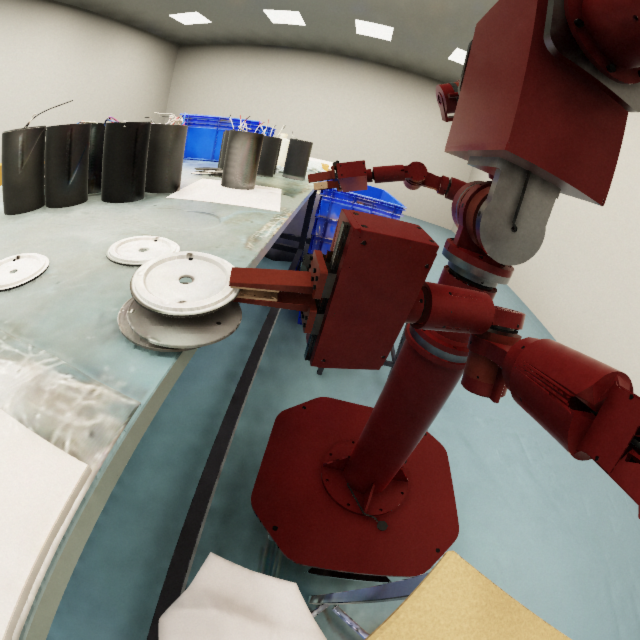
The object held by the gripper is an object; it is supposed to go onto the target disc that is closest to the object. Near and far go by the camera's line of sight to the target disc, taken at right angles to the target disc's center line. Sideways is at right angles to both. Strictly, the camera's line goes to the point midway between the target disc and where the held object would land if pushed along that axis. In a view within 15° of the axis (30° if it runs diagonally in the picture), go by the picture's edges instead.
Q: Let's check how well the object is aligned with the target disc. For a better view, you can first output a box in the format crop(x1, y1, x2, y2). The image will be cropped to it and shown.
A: crop(40, 200, 270, 430)
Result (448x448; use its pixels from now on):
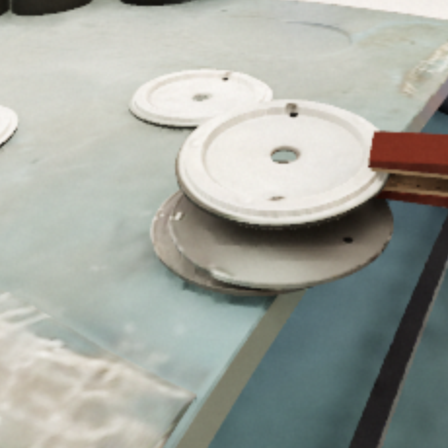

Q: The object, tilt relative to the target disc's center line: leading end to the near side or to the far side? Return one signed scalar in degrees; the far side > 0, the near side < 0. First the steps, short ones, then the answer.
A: If it were straight, the object would be seen about 63° from end-on
It's seen about 57° from end-on
Its back end leans 63 - 57 = 6° to the near side, so its leading end points to the far side
Answer: 6

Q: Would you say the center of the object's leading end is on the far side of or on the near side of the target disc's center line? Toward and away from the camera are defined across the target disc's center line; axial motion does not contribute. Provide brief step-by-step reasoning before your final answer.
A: Leading end at (283, 158), target disc at (281, 211)
Gap along the axis ≈ 14.9 mm
Pushed straight on, it lands at (283, 189)
Its miss has a component of 22.7 px to the far side
Scale that way ≈ 1.2 px/mm
Offset = 22.7 / 1.2 = 18.9 mm
Answer: Far side
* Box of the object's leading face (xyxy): [175, 105, 391, 230]
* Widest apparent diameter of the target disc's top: 224 px
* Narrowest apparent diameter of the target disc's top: 123 px
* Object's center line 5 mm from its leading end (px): (283, 148)
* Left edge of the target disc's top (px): (169, 213)
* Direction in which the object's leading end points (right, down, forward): [-0.23, 0.76, 0.60]
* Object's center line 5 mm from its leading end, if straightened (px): (284, 147)
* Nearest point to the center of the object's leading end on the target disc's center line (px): (281, 179)
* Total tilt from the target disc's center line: 7 deg
